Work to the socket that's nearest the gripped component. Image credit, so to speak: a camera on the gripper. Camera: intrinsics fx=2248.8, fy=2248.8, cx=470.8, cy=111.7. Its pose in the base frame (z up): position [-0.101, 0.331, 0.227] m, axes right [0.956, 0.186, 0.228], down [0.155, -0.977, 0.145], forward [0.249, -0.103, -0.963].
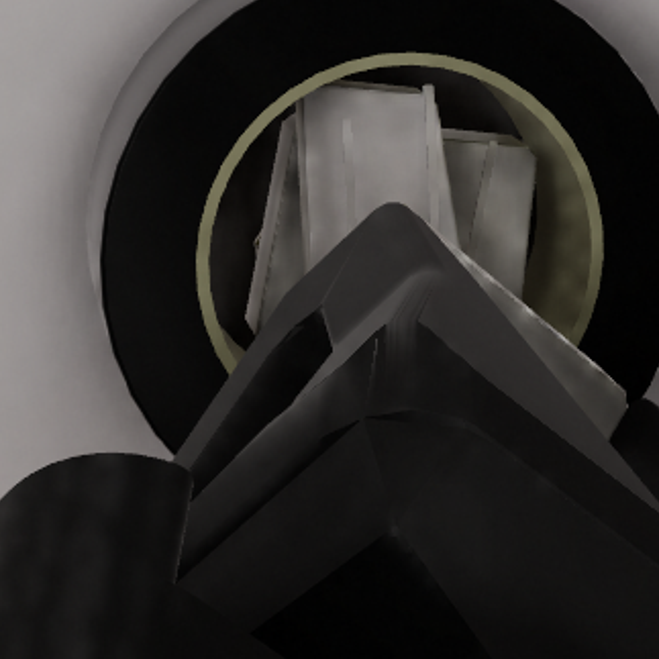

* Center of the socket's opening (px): x=404, y=259
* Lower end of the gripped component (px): x=444, y=383
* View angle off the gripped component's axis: 23°
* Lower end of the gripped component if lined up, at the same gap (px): x=442, y=299
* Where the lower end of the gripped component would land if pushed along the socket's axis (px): x=405, y=336
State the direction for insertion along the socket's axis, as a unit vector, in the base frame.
[0.00, 0.00, -1.00]
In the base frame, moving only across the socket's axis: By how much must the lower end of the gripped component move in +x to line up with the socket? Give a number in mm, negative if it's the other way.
-1.6
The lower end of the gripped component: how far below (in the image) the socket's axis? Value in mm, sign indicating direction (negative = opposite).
7.6
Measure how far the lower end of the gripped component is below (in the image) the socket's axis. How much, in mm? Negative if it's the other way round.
7.6
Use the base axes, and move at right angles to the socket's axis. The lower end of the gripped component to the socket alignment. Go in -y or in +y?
+y
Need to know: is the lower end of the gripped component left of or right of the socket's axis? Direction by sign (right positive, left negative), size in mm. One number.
0.1
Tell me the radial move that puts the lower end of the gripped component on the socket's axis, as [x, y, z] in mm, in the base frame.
[-1.6, 7.4, 0.0]
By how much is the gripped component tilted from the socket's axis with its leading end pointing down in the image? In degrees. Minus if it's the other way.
-3
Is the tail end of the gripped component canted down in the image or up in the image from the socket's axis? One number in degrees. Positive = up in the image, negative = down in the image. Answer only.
-3
